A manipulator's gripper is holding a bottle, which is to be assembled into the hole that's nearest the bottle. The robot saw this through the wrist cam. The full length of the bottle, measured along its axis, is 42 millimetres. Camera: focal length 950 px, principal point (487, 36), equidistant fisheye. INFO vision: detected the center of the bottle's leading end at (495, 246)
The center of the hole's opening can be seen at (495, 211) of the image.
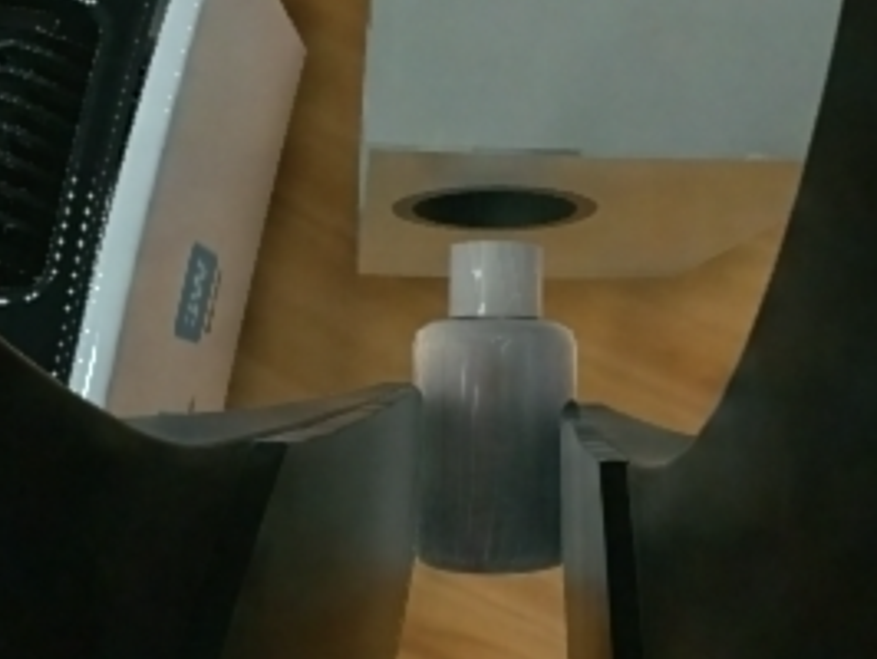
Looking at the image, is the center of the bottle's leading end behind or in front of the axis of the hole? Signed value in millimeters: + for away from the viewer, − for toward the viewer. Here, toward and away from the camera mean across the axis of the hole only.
-4.0
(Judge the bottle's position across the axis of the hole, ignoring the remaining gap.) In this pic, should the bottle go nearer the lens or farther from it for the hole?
Farther
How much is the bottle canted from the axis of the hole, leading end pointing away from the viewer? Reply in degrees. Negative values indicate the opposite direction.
-4
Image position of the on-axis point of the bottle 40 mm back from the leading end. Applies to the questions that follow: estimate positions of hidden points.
(494, 552)
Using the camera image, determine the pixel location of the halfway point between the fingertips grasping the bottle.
(493, 386)
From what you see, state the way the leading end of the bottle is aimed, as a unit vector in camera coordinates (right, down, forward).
[0.01, -0.94, 0.34]
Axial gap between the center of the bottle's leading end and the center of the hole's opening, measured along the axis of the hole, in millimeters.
5.7 mm
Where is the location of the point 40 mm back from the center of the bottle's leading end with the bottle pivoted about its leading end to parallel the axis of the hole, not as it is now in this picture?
(498, 555)
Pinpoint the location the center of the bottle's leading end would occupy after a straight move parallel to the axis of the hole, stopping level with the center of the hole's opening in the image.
(495, 204)
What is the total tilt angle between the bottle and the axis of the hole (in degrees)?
4°
